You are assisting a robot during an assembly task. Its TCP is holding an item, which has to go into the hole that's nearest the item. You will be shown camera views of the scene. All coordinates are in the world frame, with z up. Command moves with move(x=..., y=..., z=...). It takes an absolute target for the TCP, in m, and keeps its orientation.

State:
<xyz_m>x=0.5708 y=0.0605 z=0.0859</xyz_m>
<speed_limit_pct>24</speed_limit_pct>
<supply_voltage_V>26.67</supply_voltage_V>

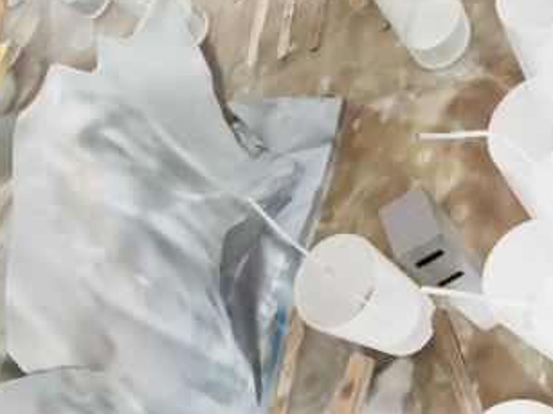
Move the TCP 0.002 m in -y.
move(x=0.5708, y=0.0585, z=0.0859)
